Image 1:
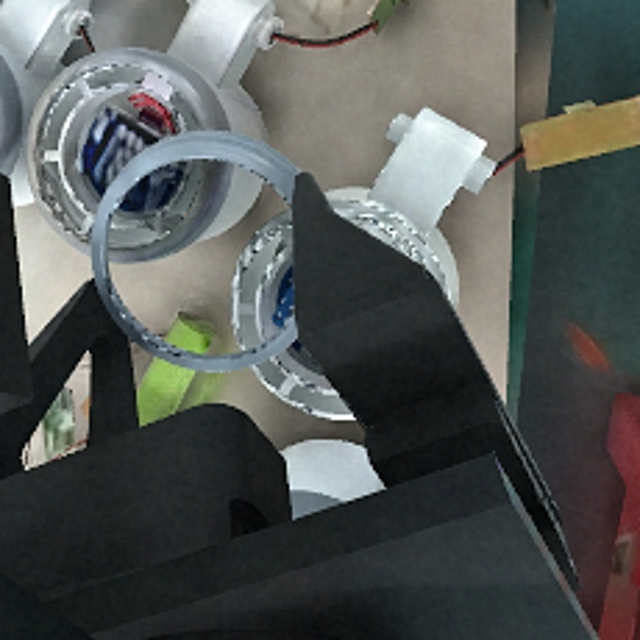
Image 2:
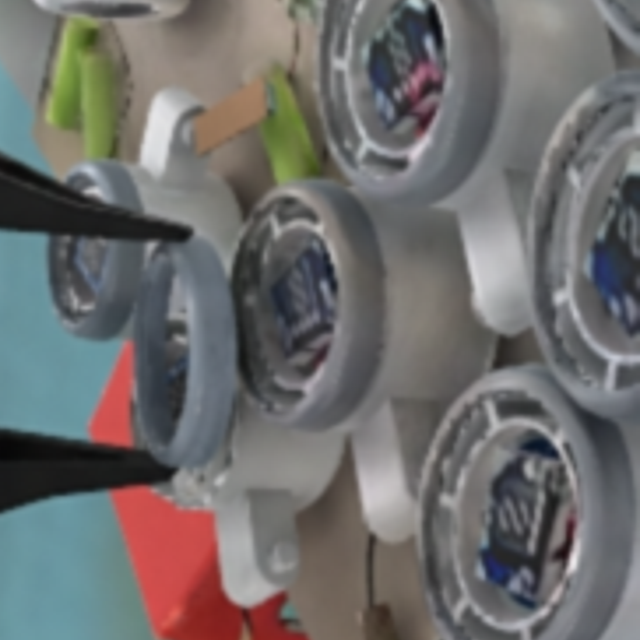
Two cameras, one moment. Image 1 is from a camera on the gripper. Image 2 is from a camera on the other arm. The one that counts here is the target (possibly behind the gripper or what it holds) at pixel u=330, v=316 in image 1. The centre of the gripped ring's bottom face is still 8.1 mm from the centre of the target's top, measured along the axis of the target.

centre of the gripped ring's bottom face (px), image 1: [212, 248]
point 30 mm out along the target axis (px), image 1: [304, 348]
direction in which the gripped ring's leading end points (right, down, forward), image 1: [0.19, -0.16, 0.97]
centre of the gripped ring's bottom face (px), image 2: [198, 352]
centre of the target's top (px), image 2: [168, 405]
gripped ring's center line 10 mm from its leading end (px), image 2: [164, 352]
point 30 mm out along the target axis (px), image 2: [78, 401]
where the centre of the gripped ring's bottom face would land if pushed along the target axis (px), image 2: [222, 354]
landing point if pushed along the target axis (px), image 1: [222, 243]
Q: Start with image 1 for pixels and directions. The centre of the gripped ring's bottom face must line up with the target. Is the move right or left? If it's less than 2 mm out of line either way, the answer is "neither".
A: right
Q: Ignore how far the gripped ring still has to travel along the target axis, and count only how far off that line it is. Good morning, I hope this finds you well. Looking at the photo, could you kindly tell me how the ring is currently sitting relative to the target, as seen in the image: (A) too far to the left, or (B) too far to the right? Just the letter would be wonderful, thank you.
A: A
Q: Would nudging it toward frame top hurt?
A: Yes
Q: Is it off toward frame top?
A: Yes
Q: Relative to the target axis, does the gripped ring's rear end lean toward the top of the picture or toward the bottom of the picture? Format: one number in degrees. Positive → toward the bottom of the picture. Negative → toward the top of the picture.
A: 7
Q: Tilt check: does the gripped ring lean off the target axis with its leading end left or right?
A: left
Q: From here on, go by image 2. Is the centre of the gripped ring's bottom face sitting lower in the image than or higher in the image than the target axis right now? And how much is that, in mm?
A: higher, 14.7 mm
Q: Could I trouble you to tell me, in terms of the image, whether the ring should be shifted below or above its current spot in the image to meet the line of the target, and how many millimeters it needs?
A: Below, 14.7 mm
